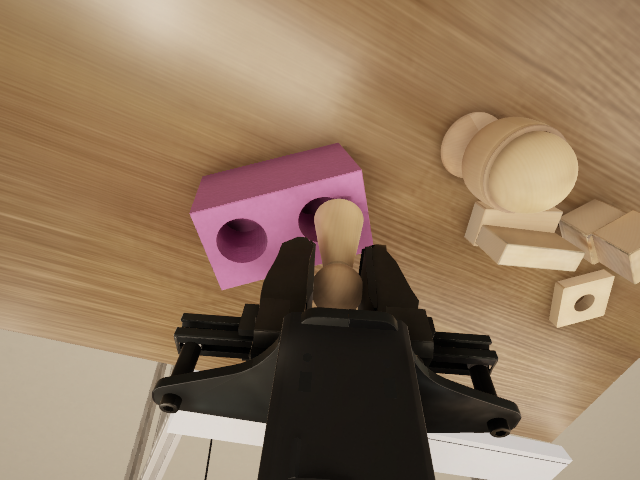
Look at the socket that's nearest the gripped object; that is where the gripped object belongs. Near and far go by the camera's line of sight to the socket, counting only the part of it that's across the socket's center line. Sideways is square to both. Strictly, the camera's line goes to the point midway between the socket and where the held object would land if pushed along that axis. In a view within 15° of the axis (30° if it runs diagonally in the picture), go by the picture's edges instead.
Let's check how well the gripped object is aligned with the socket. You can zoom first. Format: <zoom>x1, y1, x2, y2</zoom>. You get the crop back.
<zoom>240, 140, 440, 340</zoom>
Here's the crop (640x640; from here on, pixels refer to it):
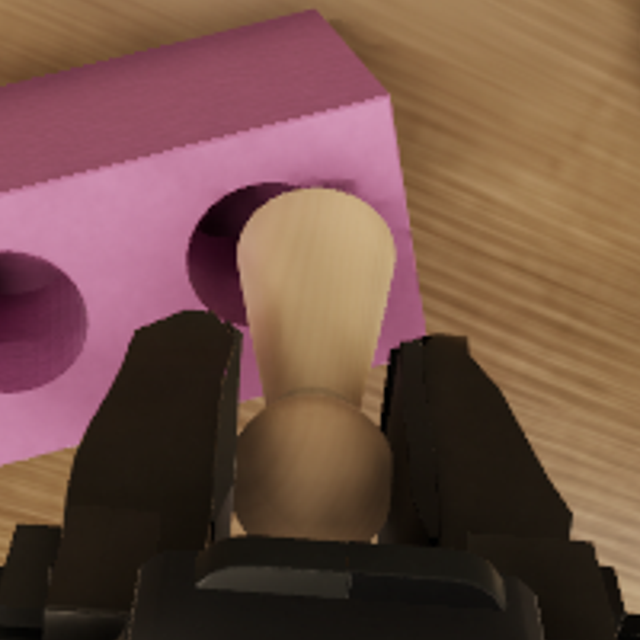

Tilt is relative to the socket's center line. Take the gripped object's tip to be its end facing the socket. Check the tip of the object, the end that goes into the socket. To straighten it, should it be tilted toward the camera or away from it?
Away from it

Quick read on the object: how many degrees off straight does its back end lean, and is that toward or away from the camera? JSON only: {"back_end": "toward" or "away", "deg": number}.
{"back_end": "away", "deg": 2}
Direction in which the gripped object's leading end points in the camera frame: [0.05, -0.58, 0.81]
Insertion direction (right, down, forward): [-0.16, -0.46, 0.87]
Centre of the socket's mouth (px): x=265, y=257
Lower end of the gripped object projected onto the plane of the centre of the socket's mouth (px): x=310, y=244
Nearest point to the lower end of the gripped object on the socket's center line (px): x=270, y=269
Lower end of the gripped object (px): x=316, y=256
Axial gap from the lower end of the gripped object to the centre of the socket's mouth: 4.4 mm
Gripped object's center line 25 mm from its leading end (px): x=314, y=353

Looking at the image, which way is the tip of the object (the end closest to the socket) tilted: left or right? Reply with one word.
right

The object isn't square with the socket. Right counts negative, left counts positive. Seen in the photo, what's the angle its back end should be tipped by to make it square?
-14°
